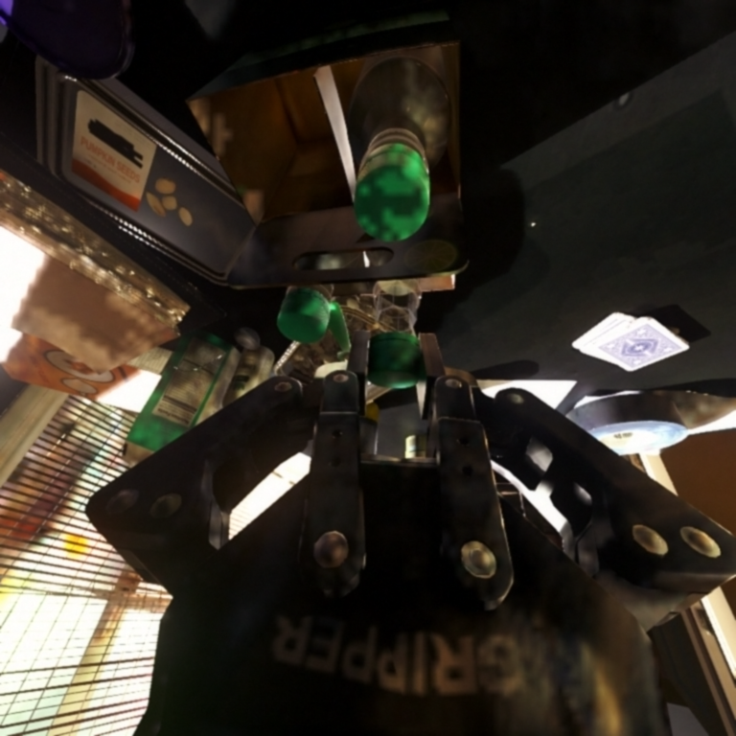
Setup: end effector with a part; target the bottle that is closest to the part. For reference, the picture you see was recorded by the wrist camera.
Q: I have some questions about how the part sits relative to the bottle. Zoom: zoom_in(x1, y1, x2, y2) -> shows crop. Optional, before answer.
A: zoom_in(340, 260, 480, 400)
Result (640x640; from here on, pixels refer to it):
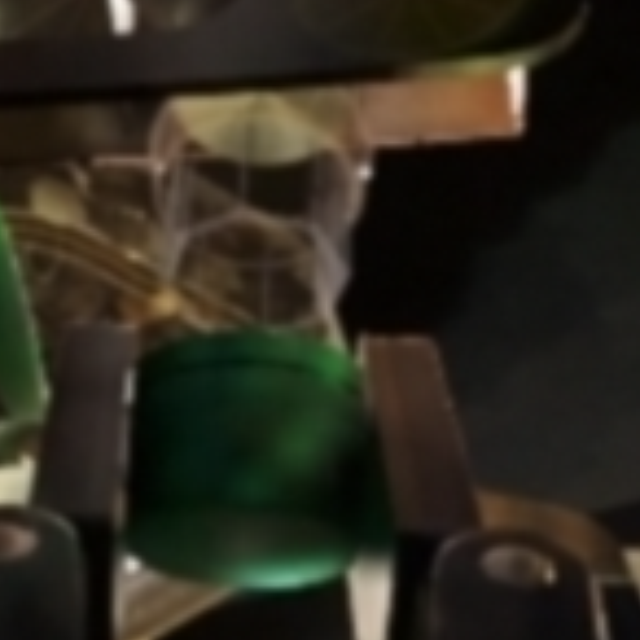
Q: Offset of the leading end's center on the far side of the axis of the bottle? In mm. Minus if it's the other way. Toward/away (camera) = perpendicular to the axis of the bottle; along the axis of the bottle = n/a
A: 0
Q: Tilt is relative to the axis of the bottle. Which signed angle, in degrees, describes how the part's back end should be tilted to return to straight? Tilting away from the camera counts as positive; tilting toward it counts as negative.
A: -11.5°
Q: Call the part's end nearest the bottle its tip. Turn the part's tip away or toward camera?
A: away
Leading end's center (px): (247, 388)
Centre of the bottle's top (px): (250, 278)
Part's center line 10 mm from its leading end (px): (244, 479)
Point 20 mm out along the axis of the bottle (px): (241, 425)
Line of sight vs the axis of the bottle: 47.0°
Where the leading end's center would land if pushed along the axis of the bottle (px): (253, 278)
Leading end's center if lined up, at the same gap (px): (244, 388)
